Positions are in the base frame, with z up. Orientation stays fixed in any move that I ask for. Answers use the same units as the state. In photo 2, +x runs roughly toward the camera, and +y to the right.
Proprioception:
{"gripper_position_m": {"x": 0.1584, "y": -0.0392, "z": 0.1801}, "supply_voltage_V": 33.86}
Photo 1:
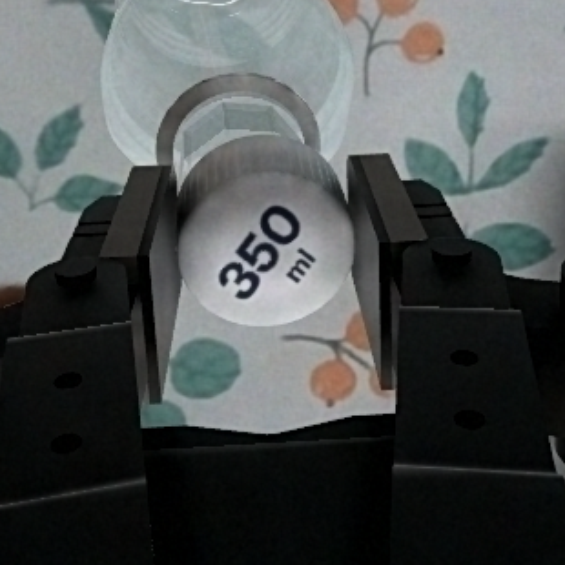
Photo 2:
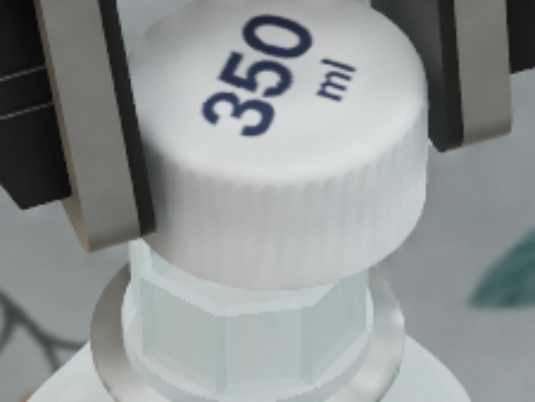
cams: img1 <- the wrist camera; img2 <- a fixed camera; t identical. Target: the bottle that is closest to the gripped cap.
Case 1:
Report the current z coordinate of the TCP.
0.1801 m
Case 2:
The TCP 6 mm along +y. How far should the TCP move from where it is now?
{"x": 0.0000, "y": 0.0060, "z": 0.0000}
